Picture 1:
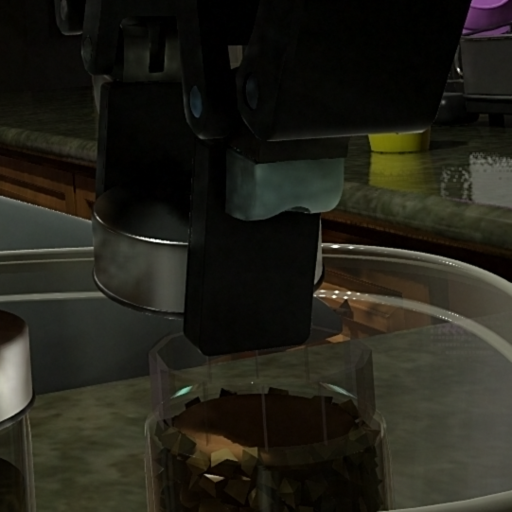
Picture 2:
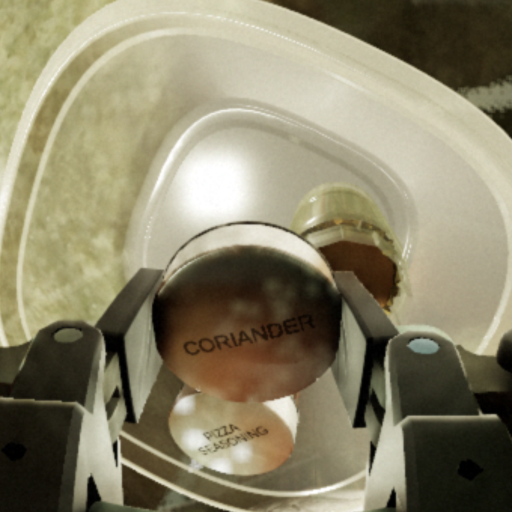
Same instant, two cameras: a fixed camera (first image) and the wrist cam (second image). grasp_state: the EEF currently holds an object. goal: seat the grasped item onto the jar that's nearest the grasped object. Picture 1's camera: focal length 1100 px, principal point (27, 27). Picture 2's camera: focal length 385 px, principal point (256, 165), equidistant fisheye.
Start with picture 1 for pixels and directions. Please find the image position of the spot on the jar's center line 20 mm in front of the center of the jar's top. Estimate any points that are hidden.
(249, 234)
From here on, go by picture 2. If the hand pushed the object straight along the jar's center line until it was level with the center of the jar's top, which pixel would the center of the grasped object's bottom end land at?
(254, 289)
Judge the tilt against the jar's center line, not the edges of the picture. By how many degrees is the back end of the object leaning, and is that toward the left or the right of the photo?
11.1°, toward the right.
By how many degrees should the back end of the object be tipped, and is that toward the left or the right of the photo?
11.1°, toward the left.
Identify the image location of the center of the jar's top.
(344, 302)
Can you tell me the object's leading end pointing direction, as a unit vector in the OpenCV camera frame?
[-0.01, -0.17, 0.99]
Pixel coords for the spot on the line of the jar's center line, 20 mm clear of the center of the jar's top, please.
(346, 341)
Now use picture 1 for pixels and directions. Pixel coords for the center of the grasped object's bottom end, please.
(207, 272)
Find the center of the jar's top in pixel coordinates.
(257, 349)
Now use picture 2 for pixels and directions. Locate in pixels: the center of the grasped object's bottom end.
(248, 303)
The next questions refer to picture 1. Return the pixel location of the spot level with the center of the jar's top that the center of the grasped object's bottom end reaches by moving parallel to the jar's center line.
(210, 317)
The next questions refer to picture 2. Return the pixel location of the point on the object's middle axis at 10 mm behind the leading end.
(248, 325)
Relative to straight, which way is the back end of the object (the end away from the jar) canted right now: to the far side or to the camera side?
Far side
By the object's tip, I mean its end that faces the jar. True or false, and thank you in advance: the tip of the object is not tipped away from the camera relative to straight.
True
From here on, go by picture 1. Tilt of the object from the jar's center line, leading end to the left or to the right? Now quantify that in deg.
Left, 1.3 degrees
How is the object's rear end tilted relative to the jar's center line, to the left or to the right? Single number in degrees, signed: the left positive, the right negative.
-1.3
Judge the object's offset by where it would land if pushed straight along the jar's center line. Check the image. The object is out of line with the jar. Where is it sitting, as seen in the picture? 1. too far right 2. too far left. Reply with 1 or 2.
2
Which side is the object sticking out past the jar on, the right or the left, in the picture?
left
